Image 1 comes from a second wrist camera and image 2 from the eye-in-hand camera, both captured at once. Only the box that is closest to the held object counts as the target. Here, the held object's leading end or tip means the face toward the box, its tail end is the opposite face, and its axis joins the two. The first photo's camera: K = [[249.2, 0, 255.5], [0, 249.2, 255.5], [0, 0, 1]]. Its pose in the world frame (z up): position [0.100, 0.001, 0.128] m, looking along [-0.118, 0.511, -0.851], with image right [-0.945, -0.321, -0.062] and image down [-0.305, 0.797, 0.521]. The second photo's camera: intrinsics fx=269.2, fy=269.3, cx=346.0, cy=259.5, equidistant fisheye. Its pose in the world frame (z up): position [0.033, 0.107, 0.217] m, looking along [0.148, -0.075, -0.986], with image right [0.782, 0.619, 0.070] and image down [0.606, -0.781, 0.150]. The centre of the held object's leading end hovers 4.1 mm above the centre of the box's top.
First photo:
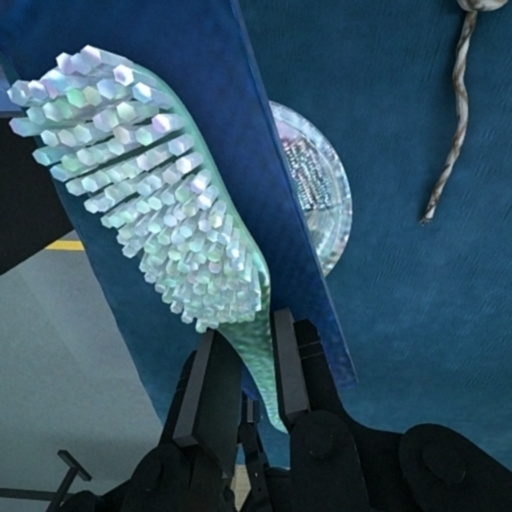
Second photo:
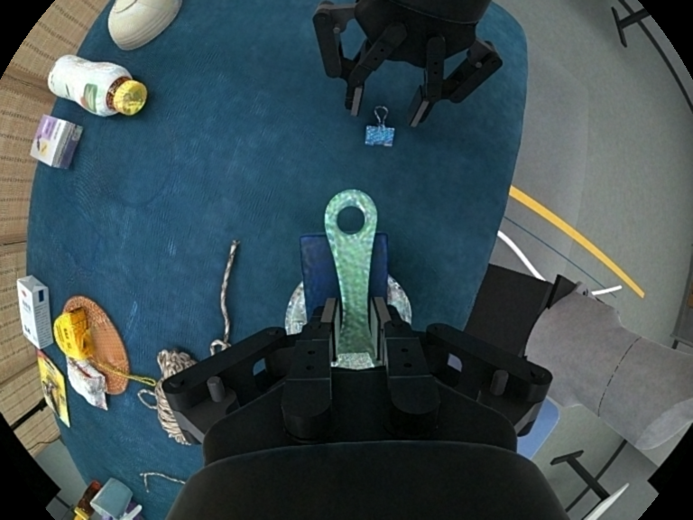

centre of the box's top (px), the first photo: [233, 266]
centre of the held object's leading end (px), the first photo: [247, 322]
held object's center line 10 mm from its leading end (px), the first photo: [245, 345]
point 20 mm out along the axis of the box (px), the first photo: [223, 308]
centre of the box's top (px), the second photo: [349, 353]
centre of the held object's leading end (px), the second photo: [354, 325]
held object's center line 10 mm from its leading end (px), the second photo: [355, 332]
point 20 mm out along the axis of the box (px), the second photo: [351, 369]
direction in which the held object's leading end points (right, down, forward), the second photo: [-0.04, -0.13, 0.99]
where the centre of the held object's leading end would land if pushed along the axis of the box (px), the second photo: [354, 323]
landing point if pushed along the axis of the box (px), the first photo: [248, 313]
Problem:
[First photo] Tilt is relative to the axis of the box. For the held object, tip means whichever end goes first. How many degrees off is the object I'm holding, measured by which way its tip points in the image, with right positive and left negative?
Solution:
-2°
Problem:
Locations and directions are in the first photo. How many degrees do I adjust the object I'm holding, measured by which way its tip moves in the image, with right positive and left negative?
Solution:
2°
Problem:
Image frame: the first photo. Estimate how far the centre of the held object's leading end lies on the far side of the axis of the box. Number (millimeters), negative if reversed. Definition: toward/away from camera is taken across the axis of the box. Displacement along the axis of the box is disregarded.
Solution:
20
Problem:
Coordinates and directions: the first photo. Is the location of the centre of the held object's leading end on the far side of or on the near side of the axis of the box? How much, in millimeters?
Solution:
20 mm to the far side
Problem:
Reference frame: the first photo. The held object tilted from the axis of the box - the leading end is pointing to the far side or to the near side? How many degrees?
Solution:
0 degrees
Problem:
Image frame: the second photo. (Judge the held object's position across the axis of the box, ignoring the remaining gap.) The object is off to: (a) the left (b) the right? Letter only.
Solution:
b
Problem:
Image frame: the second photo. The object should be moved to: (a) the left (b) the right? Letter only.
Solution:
a
